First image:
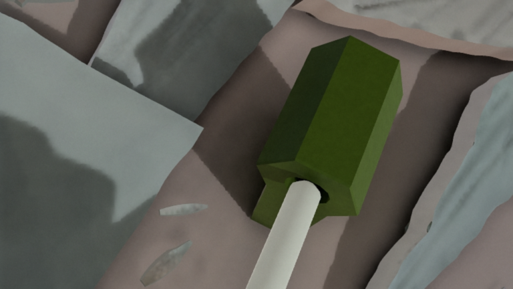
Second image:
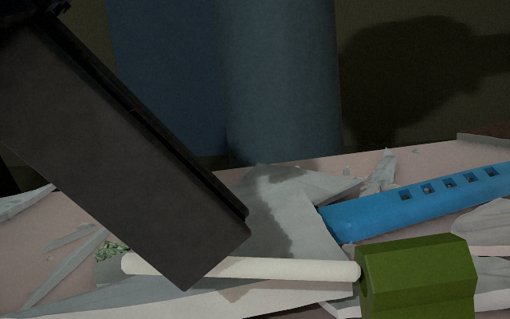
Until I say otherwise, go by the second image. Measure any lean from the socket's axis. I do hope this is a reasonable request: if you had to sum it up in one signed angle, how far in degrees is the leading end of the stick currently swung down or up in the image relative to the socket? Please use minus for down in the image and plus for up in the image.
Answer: -10°
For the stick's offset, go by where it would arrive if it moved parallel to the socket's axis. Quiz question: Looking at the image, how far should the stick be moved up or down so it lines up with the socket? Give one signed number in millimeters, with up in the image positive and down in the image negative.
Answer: -4 mm
